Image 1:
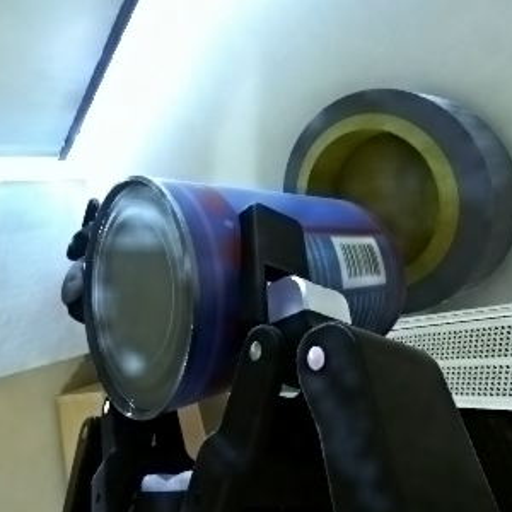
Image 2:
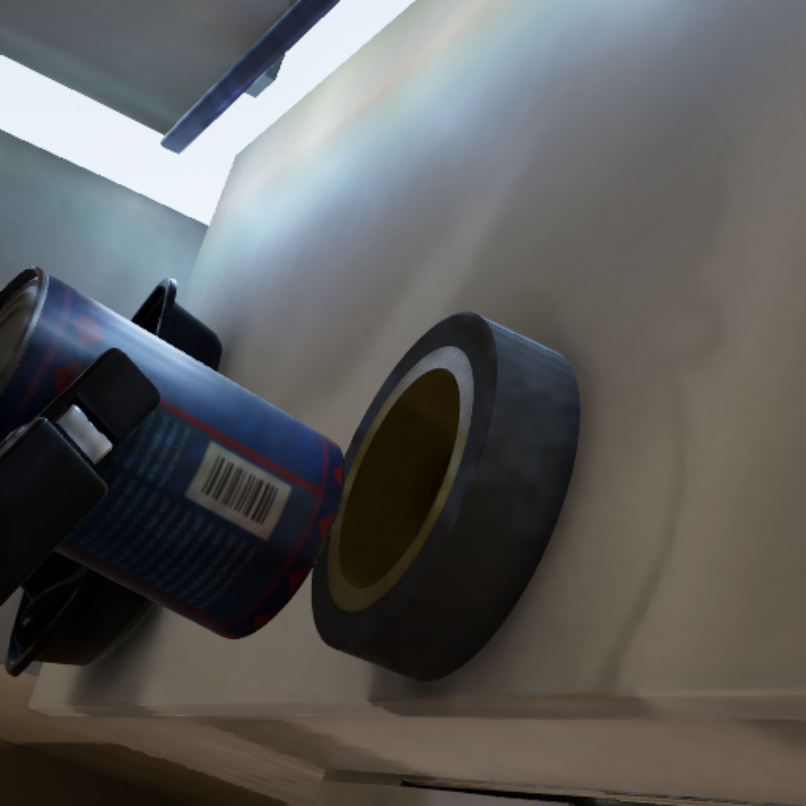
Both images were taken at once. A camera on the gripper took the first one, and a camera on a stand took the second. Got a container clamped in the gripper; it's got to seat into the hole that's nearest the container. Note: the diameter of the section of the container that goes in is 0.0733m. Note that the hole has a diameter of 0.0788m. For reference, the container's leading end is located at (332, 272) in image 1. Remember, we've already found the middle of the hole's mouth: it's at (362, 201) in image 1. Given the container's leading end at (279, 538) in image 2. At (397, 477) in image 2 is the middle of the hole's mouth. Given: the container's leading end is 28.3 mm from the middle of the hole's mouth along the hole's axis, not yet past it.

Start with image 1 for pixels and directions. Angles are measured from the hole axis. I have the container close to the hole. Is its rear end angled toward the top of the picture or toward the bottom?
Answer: Top
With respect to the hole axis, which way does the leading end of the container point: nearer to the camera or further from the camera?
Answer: further
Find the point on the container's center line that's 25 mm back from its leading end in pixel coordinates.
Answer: (300, 274)
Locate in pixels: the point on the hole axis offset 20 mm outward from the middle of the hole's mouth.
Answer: (338, 203)
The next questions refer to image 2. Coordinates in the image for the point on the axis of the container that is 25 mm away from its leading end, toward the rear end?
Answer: (216, 503)
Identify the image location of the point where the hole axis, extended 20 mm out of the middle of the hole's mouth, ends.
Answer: (344, 454)
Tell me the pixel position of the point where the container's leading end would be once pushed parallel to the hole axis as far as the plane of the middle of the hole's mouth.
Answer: (354, 569)
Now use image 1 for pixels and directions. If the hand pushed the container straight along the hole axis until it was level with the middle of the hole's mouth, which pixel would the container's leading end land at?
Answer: (365, 263)
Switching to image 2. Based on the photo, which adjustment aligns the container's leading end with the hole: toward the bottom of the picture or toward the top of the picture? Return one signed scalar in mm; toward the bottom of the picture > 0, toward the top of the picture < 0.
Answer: -33.8
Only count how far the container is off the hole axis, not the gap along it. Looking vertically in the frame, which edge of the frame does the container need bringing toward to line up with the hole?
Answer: The top edge
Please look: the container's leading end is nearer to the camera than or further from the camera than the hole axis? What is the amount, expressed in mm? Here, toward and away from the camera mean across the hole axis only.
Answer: further, 4.0 mm
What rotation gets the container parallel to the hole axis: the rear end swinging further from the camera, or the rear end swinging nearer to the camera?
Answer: further
